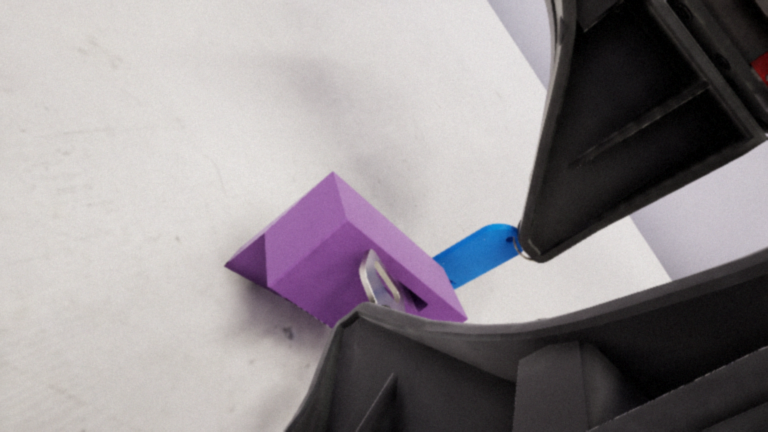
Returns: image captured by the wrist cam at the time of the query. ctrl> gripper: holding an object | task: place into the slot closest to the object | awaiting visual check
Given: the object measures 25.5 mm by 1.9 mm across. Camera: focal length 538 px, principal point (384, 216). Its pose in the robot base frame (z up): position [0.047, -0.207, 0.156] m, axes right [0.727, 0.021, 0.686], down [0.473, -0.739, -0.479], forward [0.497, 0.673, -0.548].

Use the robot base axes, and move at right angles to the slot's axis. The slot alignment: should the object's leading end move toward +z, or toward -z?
-z
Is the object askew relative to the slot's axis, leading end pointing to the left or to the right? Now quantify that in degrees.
Right, 13°
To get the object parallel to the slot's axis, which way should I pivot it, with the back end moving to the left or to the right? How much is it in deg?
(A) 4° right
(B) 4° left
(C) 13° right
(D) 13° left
C
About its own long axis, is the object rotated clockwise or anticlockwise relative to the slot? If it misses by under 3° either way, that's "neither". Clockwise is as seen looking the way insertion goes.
Clockwise
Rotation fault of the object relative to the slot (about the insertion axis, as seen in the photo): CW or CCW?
CW
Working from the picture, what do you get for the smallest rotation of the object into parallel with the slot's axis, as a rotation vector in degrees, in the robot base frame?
[-9, 3, 9]
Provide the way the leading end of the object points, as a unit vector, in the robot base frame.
[0.17, 0.97, -0.17]
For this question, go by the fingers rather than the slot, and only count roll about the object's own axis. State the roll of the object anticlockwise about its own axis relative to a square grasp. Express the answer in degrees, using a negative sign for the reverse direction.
-15
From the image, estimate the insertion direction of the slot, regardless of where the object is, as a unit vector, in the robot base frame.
[0.00, 0.94, -0.34]
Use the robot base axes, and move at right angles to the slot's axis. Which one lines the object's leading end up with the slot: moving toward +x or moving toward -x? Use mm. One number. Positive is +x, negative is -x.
8
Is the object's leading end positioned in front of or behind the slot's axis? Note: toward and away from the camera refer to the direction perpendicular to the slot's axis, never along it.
In front
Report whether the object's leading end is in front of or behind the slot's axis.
In front
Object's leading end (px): (385, 271)
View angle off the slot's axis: 43°
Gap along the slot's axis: 1 mm
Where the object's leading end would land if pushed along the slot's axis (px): (384, 268)
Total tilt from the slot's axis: 13°
